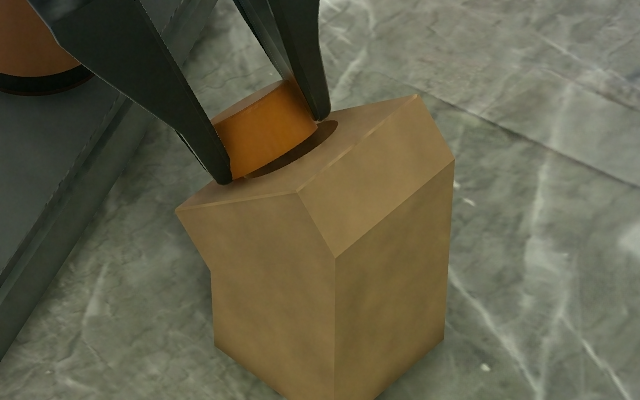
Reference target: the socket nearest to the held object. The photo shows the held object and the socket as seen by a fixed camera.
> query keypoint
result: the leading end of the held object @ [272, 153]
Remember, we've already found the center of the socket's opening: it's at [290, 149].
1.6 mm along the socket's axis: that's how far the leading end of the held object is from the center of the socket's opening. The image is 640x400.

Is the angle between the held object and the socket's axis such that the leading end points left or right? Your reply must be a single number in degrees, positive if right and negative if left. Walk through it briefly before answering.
Leading end at [272, 153]
10 mm back along its center line: [253, 121]
If it were straight, that would be at [253, 121]
The difference has a component of 0.3 px left
At about 3.73 px/mm, that's 0.3 / 3.73 = 0.1 mm
Its back end leans asin(0.1 / 10) = 1° that way, so its leading end points right
Answer: 1
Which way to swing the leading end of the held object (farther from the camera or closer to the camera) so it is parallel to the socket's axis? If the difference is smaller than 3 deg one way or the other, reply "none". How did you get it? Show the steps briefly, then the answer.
Leading end at [272, 153]
10 mm back along its center line: [253, 121]
If it were straight, that would be at [253, 121]
The difference has a component of 0.7 px farther from the camera
At about 0.75 px/mm, that's 0.7 / 0.75 = 0.9 mm
Its back end leans asin(0.9 / 10) = 5° that way, so its leading end points closer to the camera
Answer: farther
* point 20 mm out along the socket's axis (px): [253, 85]
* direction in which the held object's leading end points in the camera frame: [0.50, 0.85, 0.16]
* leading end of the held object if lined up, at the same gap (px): [287, 143]
